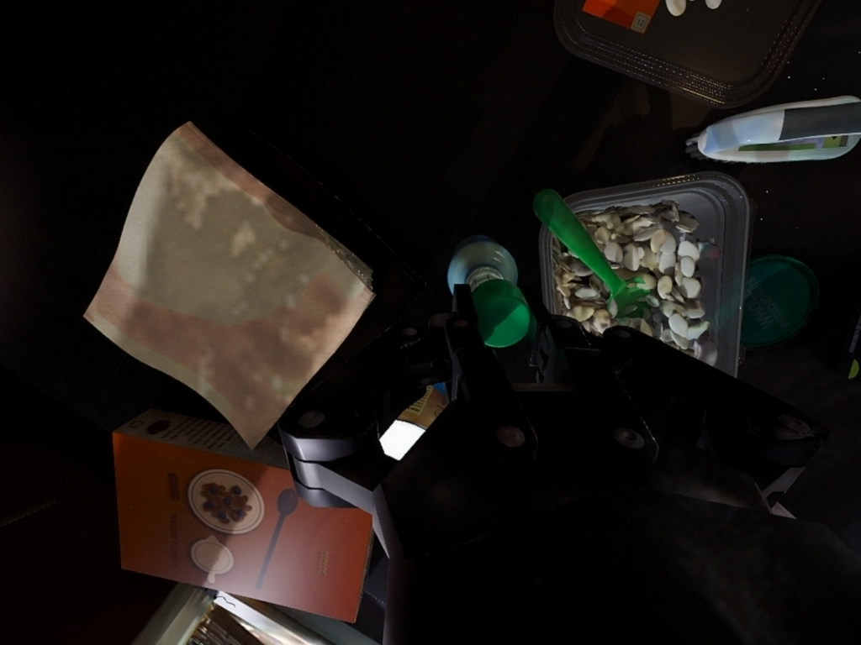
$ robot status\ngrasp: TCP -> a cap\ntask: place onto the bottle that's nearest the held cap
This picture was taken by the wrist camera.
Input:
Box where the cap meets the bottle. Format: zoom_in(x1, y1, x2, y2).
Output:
zoom_in(460, 250, 560, 350)
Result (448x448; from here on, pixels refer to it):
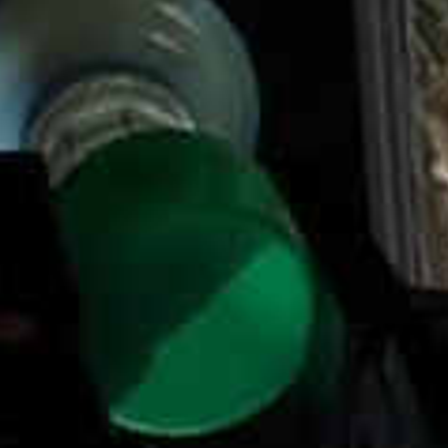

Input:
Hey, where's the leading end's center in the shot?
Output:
(156, 241)

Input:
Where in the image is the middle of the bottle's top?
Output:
(127, 215)

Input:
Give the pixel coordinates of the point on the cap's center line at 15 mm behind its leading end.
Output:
(182, 308)

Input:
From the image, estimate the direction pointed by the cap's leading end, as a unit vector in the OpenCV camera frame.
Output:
[0.00, -0.47, 0.88]

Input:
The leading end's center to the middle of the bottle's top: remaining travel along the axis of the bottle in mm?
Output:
Can't tell exactly from nearly end-on: roughly 7 to 26 mm. A look from the side would help.

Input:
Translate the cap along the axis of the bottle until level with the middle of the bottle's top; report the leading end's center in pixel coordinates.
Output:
(145, 207)

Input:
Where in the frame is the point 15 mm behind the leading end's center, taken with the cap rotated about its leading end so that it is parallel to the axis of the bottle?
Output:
(169, 279)

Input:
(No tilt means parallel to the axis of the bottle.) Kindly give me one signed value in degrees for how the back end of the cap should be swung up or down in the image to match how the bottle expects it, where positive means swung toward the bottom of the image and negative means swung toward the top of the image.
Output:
-11°

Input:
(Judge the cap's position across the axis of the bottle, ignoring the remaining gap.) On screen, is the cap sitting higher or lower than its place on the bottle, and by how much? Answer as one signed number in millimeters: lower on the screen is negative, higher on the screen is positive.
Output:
+1.0 mm

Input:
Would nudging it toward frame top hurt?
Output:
Yes

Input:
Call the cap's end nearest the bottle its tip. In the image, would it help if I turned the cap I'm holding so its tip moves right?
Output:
Yes

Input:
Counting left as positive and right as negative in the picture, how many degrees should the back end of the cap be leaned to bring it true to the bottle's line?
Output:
5°

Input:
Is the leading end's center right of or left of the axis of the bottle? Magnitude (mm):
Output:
right, 1.9 mm

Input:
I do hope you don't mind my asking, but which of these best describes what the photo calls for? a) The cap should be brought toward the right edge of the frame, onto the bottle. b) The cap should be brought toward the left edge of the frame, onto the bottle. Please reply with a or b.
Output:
b
